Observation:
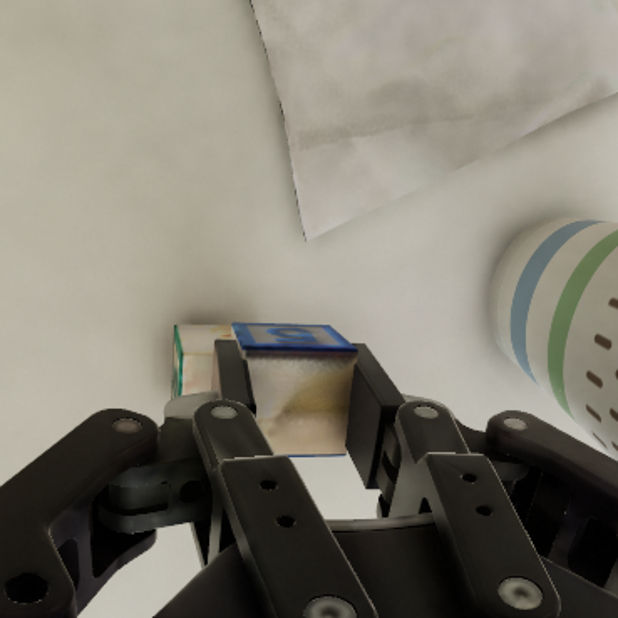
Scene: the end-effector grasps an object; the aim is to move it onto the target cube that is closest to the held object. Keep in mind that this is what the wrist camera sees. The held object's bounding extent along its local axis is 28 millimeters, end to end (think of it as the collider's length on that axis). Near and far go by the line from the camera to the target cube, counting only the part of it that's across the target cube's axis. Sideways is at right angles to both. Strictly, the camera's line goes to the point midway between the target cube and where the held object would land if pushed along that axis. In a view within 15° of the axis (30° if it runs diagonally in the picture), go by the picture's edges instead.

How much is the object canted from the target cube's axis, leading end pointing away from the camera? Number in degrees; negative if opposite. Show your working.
If it were straight, the object would be seen about 25° from end-on
It's seen about 19° from end-on
Its back end leans 25 - 19 = 6° towards the camera, so its leading end points away from the camera
So: 6
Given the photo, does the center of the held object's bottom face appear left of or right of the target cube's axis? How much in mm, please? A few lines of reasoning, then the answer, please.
Leading end at (278,371), target cube at (226,399)
Gap along the axis ≈ 4.3 mm
Pushed straight on, it lands at (274,366)
Its miss has a component of 57.9 px right
Scale that way ≈ 3.44 px/mm
Offset = 57.9 / 3.44 = 16.8 mm
So: Right, 16.8 mm
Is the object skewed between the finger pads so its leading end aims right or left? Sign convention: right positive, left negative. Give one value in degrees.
0
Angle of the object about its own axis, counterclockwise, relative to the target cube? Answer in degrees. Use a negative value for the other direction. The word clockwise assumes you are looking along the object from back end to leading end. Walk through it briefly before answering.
Across its leading end, its midline runs from (228,370) to (326,372)
Matched to the target cube, that would run from (228,370) to (326,372)
So it's rolled about 0°
So: 0
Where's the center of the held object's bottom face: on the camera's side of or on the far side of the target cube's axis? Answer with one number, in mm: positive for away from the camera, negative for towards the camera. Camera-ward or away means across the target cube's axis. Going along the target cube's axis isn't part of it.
-3.3
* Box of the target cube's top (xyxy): [175, 353, 278, 443]
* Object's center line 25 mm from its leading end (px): (294,400)
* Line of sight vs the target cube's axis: 26 deg
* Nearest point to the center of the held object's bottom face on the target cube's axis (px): (228,406)
